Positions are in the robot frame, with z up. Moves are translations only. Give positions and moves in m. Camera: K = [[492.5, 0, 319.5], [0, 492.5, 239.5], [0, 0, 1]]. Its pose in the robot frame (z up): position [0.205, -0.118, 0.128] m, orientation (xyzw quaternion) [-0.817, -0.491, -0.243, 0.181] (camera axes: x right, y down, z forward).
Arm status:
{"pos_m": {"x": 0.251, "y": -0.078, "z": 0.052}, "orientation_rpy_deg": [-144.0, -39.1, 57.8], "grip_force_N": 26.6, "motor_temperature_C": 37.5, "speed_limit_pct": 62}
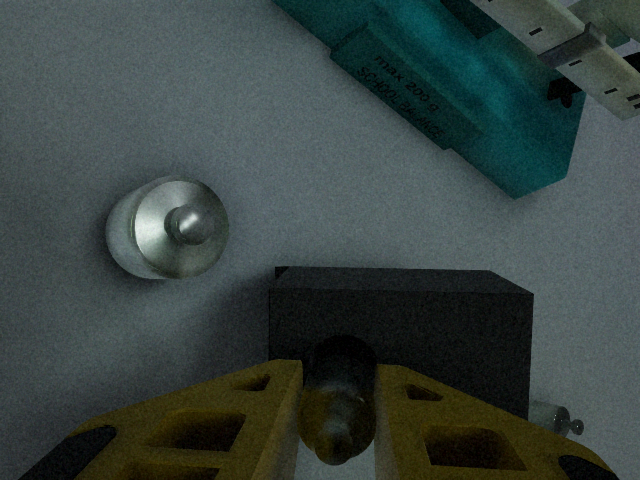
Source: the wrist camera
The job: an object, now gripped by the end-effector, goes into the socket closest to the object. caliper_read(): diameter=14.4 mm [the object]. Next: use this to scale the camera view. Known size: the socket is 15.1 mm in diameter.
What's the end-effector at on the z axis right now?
0.052 m

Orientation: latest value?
[-144.0, -39.1, 57.8]

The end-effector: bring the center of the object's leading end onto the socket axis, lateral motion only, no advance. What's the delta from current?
{"x": -0.002, "y": 0.001, "z": 0.001}
